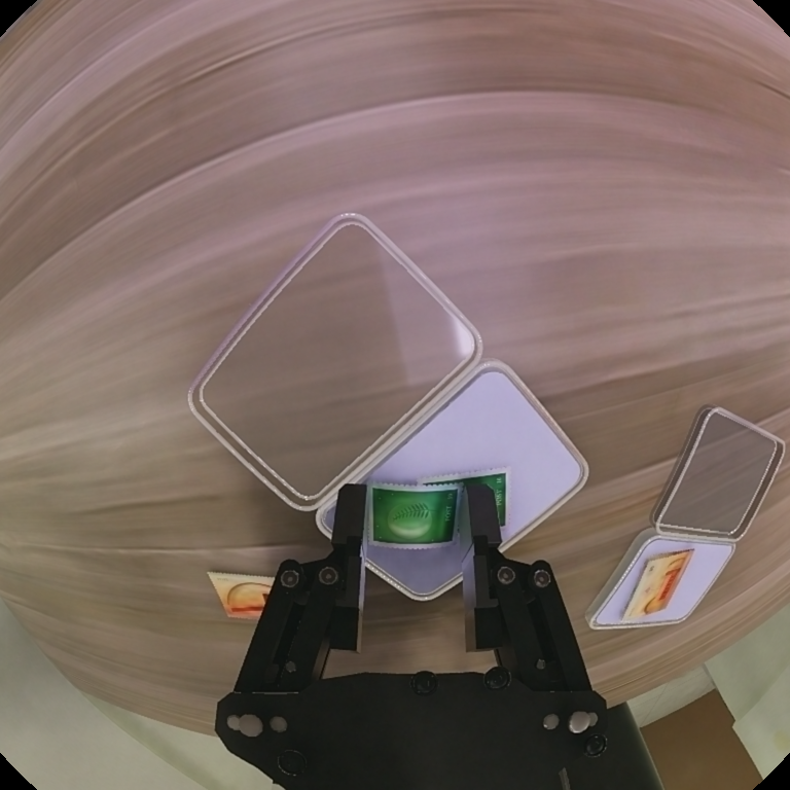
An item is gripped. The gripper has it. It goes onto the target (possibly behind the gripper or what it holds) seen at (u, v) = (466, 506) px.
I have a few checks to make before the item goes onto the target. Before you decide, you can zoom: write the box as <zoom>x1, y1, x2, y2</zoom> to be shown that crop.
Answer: <zoom>270, 320, 600, 650</zoom>
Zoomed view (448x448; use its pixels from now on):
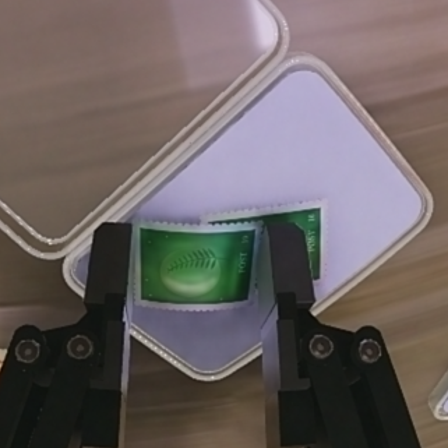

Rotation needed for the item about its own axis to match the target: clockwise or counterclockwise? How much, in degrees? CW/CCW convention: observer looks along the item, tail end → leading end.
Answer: 8° counterclockwise

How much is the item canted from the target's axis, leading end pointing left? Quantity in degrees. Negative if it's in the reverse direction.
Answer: 0

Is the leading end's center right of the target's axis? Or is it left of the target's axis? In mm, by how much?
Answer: 17.0 mm left

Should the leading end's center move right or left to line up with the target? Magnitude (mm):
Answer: 17.0 mm right

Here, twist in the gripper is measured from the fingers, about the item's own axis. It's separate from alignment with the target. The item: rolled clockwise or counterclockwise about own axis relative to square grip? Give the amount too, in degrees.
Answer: 0°

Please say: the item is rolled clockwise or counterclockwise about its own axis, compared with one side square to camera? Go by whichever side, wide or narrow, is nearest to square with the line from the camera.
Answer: Clockwise
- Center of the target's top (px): (266, 252)
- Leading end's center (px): (196, 264)
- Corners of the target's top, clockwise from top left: (198, 214), (328, 198), (326, 285), (208, 300)
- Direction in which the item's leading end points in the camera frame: [0.02, -0.26, 0.97]
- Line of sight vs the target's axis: 34°

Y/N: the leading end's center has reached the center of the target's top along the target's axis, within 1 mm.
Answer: Yes
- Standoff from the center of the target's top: 0.1 mm
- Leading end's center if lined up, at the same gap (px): (266, 253)
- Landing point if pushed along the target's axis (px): (196, 264)
